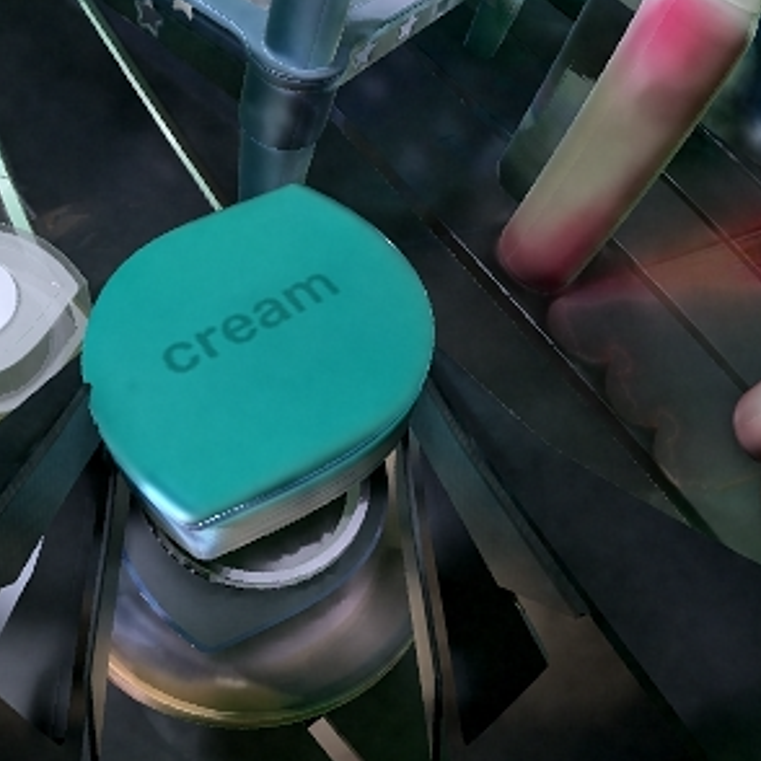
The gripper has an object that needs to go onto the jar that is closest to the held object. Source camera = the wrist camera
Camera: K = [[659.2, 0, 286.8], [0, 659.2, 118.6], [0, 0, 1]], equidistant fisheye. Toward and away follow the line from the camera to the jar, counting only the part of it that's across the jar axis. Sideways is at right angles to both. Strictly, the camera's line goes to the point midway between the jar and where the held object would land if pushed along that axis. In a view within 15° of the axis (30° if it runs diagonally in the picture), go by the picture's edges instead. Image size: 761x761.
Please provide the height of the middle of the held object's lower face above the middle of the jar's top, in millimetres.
7
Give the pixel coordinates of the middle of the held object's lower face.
(259,377)
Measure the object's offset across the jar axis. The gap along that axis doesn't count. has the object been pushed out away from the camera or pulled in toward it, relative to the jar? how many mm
pushed out away from the camera, 12 mm
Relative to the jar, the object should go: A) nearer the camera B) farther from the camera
A
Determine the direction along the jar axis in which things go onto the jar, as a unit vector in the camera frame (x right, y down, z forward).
[-0.19, 0.71, 0.68]
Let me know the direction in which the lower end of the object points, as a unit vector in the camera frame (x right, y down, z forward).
[0.00, 0.81, 0.59]
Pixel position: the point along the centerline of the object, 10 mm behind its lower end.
(257,341)
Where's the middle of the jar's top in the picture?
(258,471)
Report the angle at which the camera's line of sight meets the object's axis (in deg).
32
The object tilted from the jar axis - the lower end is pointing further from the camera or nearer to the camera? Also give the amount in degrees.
3° nearer
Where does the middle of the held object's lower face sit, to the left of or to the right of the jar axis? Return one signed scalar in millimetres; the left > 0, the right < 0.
6
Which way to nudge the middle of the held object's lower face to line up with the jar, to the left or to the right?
right
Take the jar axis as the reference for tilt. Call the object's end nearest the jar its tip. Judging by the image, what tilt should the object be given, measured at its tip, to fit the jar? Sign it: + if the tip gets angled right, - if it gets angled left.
-13°
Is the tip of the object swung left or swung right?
It's swung right.
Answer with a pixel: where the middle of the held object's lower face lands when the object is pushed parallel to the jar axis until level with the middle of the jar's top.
(253,393)
